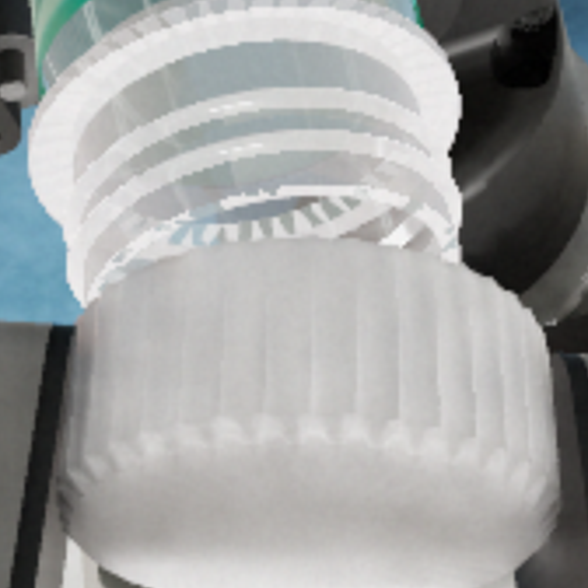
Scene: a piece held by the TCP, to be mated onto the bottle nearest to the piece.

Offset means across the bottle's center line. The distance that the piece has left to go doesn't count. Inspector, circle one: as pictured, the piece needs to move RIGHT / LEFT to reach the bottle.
Left
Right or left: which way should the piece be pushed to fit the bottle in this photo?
It should be pushed to the left.
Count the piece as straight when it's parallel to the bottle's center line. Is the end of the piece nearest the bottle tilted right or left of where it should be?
right
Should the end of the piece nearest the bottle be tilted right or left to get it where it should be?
left
